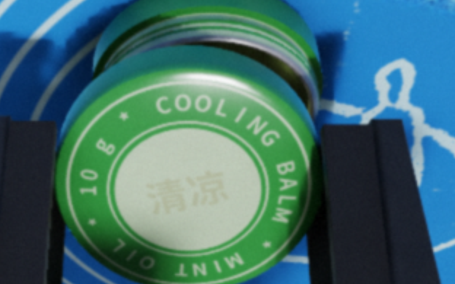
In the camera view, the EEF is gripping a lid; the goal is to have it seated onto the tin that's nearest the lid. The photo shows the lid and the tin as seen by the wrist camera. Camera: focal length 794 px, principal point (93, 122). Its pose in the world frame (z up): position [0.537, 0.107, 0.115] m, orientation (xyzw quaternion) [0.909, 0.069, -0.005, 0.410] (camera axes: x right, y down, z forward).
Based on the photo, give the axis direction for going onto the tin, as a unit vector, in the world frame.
[0.00, 0.00, -1.00]
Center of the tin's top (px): (205, 118)
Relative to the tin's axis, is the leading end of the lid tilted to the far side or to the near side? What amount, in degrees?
Far side, 20 degrees
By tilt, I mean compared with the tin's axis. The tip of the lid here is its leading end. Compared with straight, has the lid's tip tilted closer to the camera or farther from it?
Farther from the camera.
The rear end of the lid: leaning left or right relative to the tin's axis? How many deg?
Right, 1 degree
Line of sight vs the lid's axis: 31 degrees
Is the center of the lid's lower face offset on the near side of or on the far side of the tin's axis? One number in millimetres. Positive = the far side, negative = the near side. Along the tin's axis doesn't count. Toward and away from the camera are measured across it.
0
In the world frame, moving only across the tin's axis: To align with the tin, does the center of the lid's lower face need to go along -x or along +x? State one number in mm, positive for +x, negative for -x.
4
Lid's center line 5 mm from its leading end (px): (186, 179)
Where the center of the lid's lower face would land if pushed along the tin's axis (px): (185, 119)
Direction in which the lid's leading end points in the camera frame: [0.08, -0.47, 0.88]
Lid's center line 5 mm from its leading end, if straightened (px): (186, 186)
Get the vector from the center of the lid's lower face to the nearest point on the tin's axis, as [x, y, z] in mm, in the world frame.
[3.7, 1.0, 0.0]
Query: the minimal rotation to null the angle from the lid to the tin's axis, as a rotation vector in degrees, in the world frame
[20, 4, 0]
